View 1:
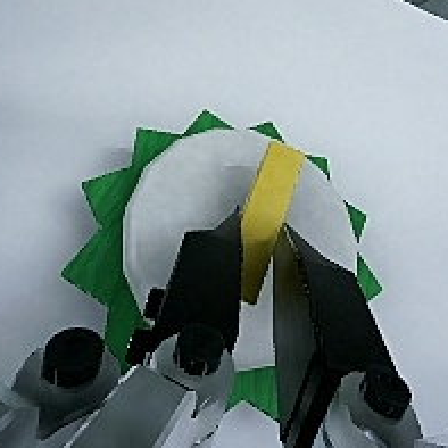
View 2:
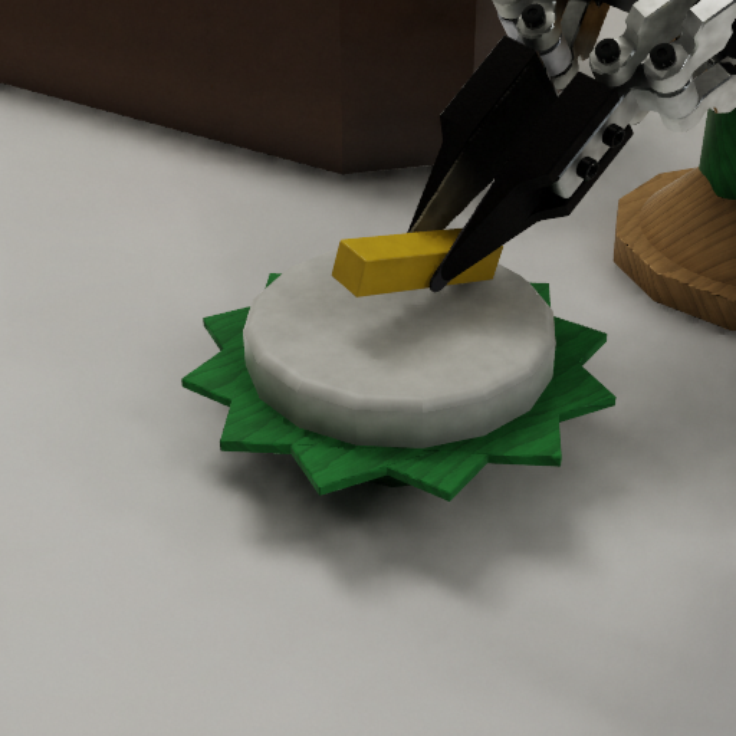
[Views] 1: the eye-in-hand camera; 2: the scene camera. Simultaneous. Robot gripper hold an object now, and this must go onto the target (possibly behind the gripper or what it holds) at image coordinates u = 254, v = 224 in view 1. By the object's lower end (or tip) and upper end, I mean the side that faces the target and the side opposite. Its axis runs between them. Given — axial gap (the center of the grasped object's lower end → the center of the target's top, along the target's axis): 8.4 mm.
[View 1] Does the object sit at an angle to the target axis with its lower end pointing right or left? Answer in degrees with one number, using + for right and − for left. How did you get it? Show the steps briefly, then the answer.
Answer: Lower end at (257, 223)
10 mm back along its center line: (264, 215)
If it were straight, that would be at (270, 208)
The difference has a component of 5.4 px left
At about 3.52 px/mm, that's 5.4 / 3.52 = 1.5 mm
Its upper end leans asin(1.5 / 10) = 9° that way, so its lower end points right
Answer: 9
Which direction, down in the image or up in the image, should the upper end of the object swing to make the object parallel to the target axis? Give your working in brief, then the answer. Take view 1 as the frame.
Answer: Lower end at (257, 223)
10 mm back along its center line: (264, 215)
If it were straight, that would be at (270, 208)
The difference has a component of 6.7 px down in the image
At about 3.44 px/mm, that's 6.7 / 3.44 = 1.9 mm
Its upper end leans asin(1.9 / 10) = 11° that way, so its lower end points up in the image
Answer: Up
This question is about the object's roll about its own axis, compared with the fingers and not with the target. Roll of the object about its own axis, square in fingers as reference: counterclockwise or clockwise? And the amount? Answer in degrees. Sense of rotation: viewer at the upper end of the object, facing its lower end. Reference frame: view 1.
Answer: Clockwise, 8°
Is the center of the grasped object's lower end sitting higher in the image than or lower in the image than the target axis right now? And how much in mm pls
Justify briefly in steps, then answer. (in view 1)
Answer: Lower end at (257, 223), target at (254, 224)
Gap along the axis ≈ 8.4 mm
Pushed straight on, it lands at (248, 233)
Its miss has a component of 9.7 px down in the image
Scale that way ≈ 3.07 px/mm
Offset = 9.7 / 3.07 = 3.2 mm
Answer: Lower, 3.2 mm
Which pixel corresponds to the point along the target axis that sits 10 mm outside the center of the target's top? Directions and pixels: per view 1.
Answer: (265, 211)
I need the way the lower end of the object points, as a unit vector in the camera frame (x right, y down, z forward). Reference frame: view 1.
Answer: [-0.18, 0.40, 0.90]
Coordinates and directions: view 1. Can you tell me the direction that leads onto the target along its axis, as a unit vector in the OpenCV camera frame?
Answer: [-0.34, 0.54, 0.77]
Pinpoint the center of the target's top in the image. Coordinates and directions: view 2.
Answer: (399, 310)
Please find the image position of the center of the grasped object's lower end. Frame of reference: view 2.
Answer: (414, 278)
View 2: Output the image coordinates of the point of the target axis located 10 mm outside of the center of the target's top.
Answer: (400, 275)
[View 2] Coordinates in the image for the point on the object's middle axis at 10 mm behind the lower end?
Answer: (424, 242)
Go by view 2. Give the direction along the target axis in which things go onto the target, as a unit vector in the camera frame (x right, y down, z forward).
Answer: [0.01, 0.83, 0.56]
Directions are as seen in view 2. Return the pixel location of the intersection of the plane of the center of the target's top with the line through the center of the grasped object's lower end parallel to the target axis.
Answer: (413, 307)
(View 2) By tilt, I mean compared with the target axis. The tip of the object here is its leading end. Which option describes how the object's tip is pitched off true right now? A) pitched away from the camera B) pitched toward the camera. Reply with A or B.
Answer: B
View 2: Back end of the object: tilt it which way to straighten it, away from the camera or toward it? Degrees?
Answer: Toward the camera, 4°
